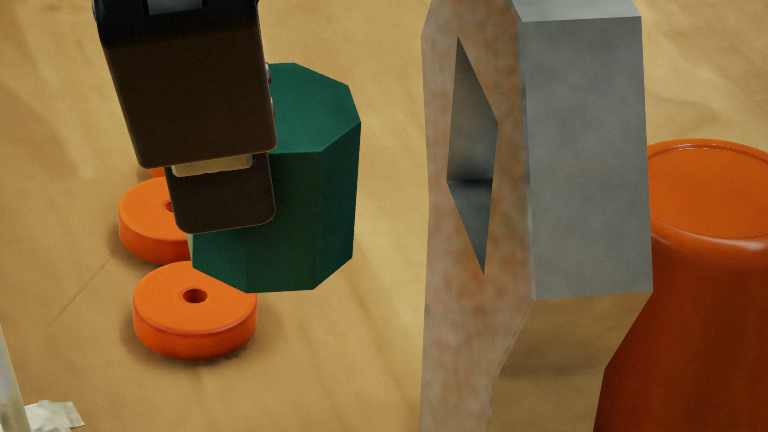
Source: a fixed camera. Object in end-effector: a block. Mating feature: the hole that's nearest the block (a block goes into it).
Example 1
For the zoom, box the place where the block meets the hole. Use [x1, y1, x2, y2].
[220, 0, 640, 420]
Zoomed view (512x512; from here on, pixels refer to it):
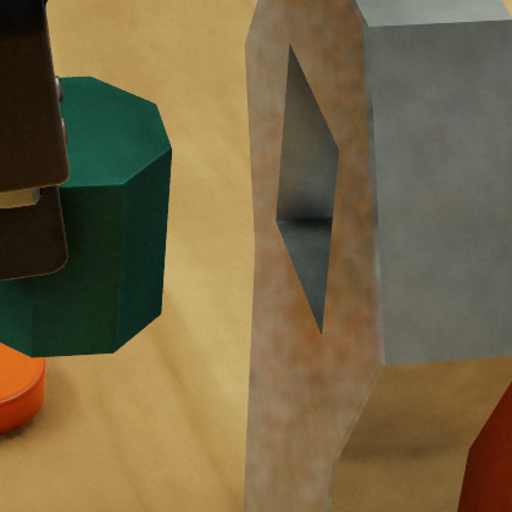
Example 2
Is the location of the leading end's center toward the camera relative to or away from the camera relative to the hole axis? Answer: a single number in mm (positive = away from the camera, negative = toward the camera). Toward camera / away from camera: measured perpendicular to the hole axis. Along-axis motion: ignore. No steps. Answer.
-3.0
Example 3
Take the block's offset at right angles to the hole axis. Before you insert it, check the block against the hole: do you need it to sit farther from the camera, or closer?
Farther
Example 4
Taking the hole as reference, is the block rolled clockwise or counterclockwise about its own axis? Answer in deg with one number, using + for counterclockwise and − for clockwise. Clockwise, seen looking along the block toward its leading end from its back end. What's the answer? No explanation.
-2
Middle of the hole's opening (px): [305, 187]
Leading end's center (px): [159, 210]
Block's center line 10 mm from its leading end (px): [107, 213]
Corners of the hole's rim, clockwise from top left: [289, 42], [339, 150], [321, 336], [275, 221]
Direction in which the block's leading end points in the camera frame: [0.98, -0.06, 0.19]
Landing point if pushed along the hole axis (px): [309, 201]
